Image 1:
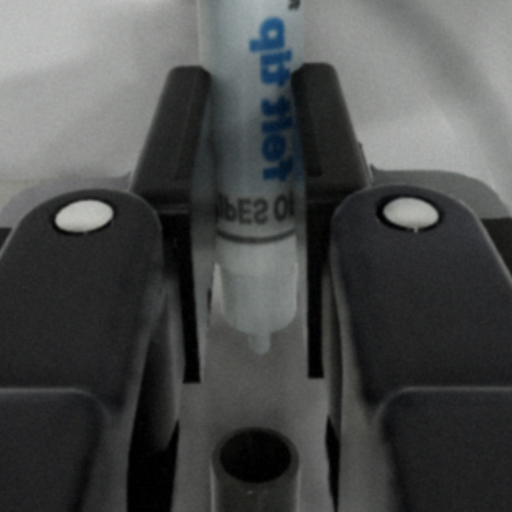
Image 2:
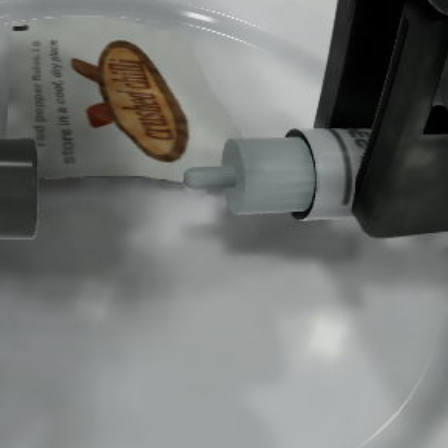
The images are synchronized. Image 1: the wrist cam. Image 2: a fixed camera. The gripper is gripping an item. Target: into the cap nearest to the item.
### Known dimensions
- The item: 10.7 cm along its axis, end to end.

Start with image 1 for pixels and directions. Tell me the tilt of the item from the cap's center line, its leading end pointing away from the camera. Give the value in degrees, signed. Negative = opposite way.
7
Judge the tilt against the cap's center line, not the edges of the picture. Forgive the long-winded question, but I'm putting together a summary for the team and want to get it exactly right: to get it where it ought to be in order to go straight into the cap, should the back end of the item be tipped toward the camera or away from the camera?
Away
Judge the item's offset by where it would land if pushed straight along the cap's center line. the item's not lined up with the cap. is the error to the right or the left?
to the right
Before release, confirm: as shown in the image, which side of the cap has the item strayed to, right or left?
Right
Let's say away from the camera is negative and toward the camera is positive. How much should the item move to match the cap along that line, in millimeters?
-3.4 mm
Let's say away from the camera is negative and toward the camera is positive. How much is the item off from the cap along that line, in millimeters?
+3.4 mm
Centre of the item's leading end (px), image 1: (260, 352)
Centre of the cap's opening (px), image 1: (255, 455)
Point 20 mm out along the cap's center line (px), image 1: (255, 348)
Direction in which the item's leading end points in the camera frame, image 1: [0.03, 0.95, 0.31]
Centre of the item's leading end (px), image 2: (182, 179)
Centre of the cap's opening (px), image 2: (35, 188)
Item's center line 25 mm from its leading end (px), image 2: (332, 173)
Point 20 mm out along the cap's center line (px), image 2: (167, 191)
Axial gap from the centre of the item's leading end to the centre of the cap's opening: 21.5 mm
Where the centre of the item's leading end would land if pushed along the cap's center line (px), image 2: (36, 175)
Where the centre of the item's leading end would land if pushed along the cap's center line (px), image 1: (260, 471)
